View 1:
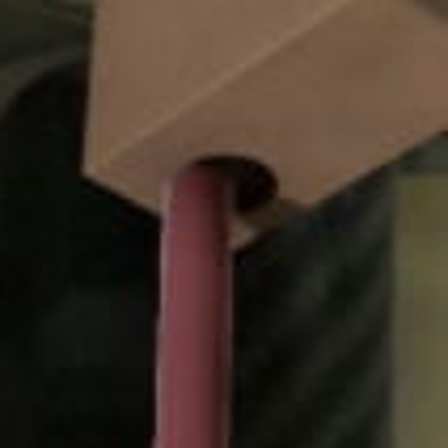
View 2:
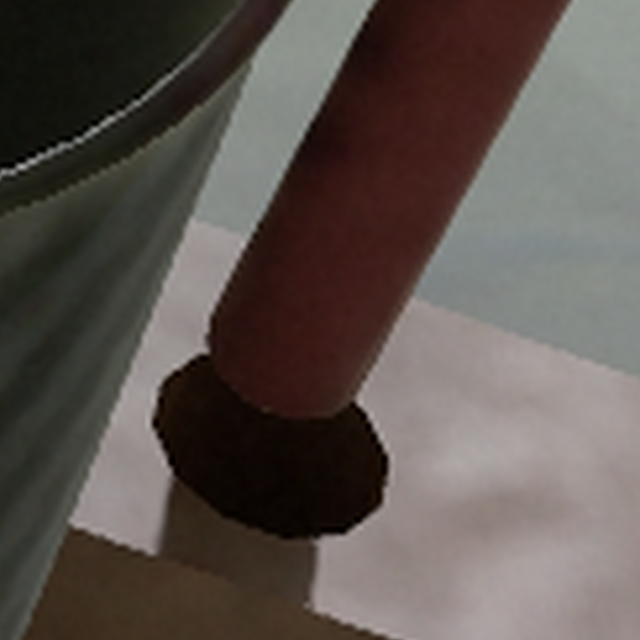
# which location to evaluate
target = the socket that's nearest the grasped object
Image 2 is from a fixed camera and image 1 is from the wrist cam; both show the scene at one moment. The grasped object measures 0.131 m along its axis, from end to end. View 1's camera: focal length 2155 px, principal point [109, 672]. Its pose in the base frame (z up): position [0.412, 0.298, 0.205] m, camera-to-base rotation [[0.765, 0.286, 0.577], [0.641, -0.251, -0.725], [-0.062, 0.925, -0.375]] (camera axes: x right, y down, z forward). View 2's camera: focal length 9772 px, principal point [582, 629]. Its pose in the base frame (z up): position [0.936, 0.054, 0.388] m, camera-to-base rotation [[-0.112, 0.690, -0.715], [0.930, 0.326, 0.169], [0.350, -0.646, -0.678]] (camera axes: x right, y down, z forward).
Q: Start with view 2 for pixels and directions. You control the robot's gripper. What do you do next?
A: Move the grasped object 4.0 mm nearer to the camera. Then guide it straight in.
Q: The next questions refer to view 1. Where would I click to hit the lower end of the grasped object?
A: [199, 181]
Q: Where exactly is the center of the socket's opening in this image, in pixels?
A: [227, 185]
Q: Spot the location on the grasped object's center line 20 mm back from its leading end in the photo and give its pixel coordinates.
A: [195, 316]
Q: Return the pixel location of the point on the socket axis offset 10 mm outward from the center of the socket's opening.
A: [224, 251]
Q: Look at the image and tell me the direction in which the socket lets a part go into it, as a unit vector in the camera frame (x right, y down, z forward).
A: [0.06, -0.92, 0.38]
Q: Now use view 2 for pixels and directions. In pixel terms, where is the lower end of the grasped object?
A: [276, 368]
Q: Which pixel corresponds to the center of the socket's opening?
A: [271, 443]
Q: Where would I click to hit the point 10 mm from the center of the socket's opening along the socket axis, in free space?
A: [334, 315]
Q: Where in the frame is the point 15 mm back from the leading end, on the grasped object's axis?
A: [377, 178]
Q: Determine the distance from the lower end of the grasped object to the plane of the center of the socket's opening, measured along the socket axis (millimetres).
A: 1.2
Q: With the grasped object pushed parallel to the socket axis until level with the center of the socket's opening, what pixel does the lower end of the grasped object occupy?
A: [269, 384]
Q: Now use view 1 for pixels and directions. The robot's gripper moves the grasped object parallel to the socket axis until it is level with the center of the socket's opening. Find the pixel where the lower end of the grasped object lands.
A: [199, 173]
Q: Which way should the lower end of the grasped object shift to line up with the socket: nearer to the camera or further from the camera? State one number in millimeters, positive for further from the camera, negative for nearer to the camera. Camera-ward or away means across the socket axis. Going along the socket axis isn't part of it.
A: 2.2
